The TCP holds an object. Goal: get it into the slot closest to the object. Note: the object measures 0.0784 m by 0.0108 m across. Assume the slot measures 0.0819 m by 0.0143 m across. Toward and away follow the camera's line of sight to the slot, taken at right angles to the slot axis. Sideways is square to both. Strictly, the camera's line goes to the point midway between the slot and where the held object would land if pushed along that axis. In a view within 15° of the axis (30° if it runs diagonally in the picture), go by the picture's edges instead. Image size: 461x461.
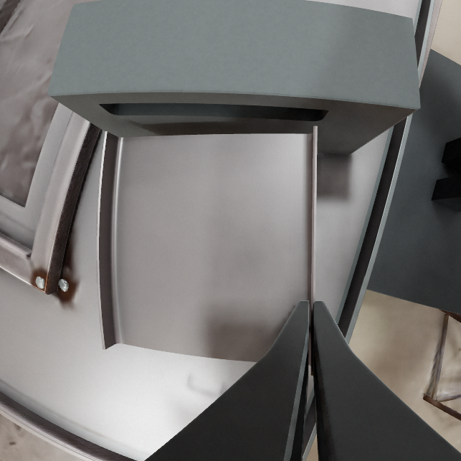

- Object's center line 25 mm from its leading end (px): (199, 203)
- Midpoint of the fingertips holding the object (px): (311, 314)
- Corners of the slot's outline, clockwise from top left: (98, 103), (329, 110), (320, 122), (113, 115)
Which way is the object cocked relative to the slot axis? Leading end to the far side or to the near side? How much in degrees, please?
1.2° to the far side
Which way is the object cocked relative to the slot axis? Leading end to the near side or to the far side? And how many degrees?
1.2° to the far side
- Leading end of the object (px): (204, 131)
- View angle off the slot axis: 72.1°
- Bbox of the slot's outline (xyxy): [98, 103, 329, 122]
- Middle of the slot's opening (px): (210, 110)
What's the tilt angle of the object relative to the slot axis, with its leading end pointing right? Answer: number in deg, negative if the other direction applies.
0.1
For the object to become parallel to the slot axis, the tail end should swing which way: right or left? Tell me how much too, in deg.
0.1° right
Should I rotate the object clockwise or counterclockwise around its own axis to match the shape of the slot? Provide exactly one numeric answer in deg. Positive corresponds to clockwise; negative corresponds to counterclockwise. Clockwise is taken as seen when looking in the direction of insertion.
10.2
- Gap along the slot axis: 7.6 mm
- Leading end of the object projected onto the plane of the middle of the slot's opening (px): (206, 110)
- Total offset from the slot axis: 1.6 mm
